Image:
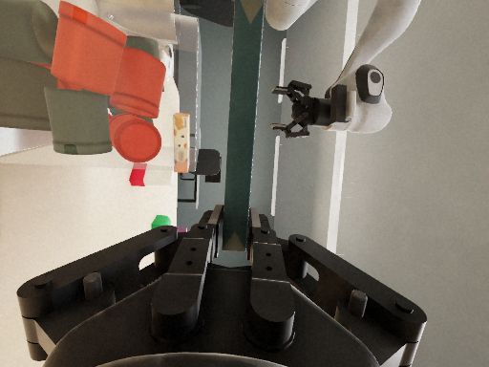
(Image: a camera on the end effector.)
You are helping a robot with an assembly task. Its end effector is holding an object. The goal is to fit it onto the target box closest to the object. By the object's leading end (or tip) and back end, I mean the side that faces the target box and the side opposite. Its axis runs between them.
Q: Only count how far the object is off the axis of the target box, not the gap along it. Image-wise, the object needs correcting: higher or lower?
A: Higher
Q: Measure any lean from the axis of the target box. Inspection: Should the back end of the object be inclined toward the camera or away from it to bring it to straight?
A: The back end should be inclined 12° away from the camera.
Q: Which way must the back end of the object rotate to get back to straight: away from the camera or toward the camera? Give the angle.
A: Away from the camera, 12°
